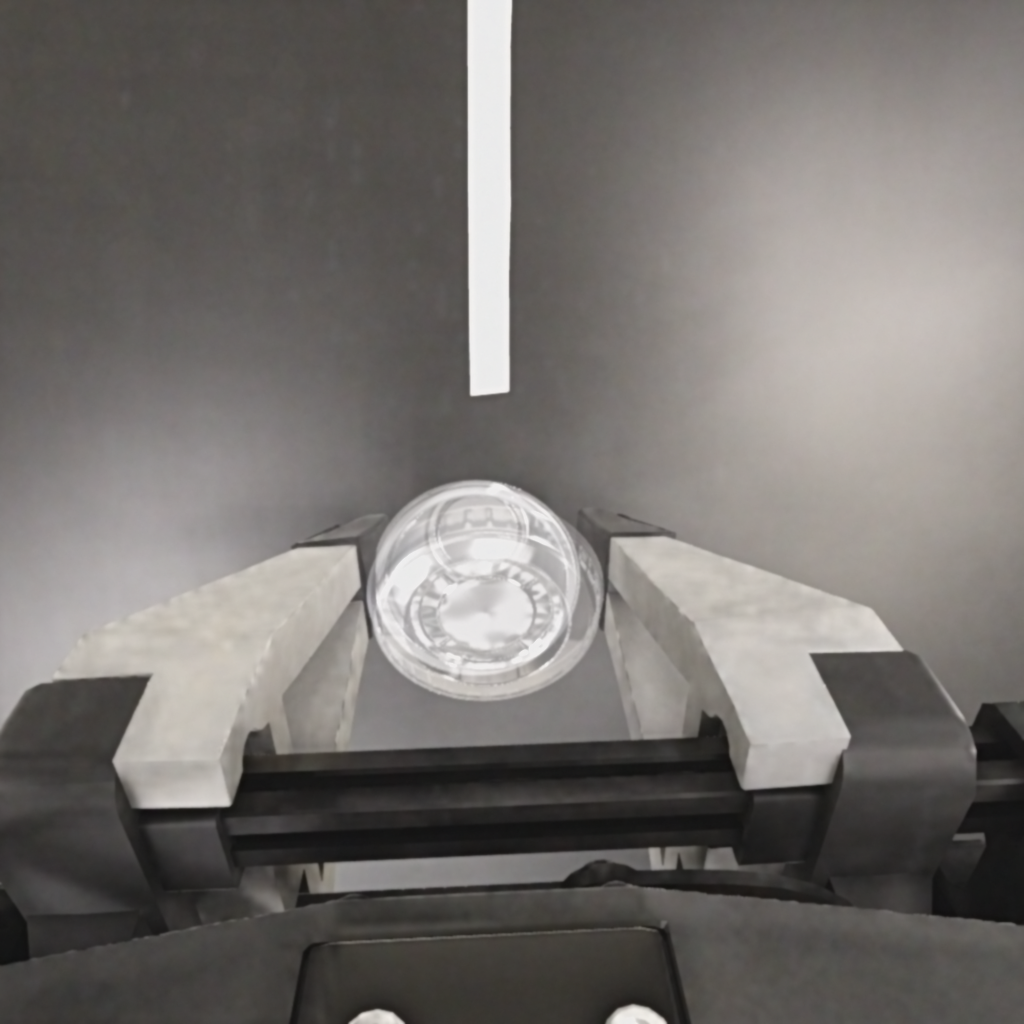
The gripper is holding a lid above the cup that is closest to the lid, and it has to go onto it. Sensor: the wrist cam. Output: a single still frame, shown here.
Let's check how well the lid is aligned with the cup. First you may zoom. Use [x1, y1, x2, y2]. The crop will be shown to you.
[270, 380, 730, 840]
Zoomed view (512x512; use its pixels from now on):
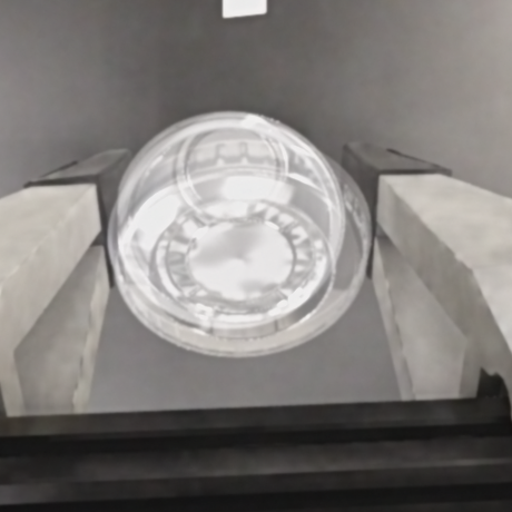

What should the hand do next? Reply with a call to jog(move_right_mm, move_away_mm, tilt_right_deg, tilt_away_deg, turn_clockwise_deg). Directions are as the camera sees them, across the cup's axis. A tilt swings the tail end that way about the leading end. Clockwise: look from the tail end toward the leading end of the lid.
jog(-2.1, -0.4, -1, -17, 0)
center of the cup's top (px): (229, 226)
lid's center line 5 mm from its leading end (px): (241, 261)
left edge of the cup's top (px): (111, 224)
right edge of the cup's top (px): (346, 229)
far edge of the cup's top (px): (227, 332)
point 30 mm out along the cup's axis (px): (226, 300)
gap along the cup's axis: 7 mm
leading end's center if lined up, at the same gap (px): (229, 241)
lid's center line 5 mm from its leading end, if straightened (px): (240, 254)
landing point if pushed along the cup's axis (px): (240, 228)
